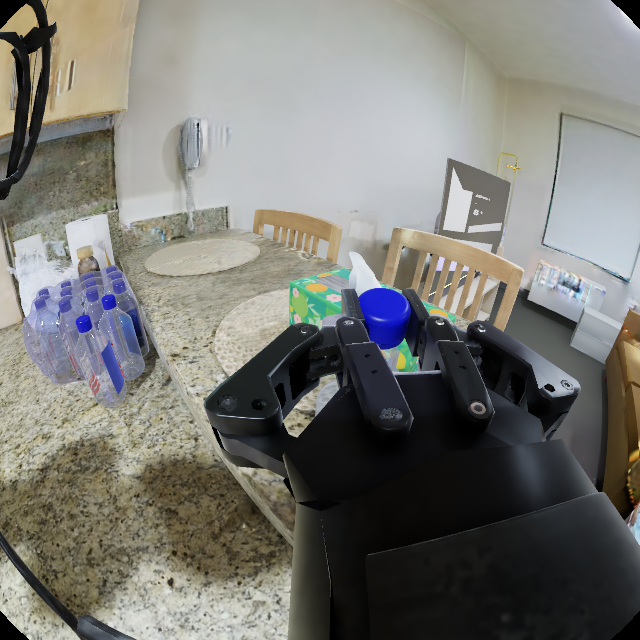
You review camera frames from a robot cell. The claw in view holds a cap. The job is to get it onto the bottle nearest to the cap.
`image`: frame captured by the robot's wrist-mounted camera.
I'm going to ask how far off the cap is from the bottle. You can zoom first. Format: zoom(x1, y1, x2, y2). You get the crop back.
zoom(310, 260, 420, 370)
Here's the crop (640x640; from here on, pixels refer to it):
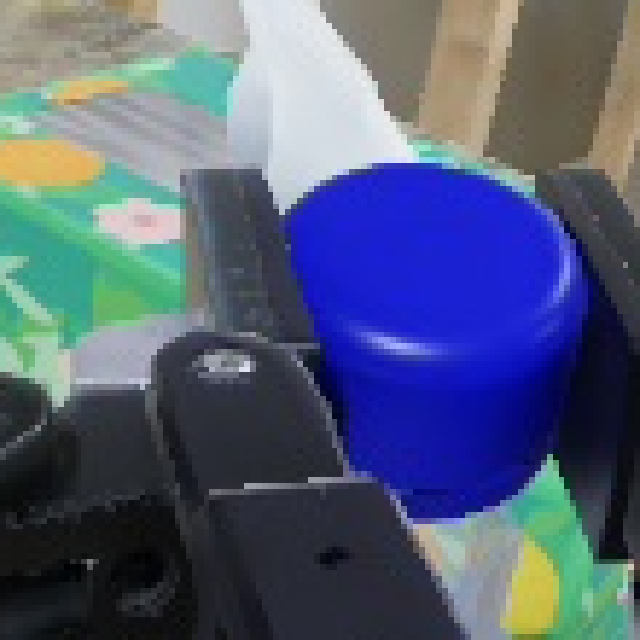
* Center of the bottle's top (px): (405, 511)
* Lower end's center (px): (405, 408)
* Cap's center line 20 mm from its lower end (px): (430, 249)
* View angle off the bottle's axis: 57 degrees
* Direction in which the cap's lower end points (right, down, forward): [0.02, 0.72, 0.69]
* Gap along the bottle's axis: 0.0116 m
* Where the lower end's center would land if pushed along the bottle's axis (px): (387, 508)
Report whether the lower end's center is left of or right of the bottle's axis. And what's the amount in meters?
Left, 0.0019 m
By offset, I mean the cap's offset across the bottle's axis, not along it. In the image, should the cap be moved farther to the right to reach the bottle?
Yes
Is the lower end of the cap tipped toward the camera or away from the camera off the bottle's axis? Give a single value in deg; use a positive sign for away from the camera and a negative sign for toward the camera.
15
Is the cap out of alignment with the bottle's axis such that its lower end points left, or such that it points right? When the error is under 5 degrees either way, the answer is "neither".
neither
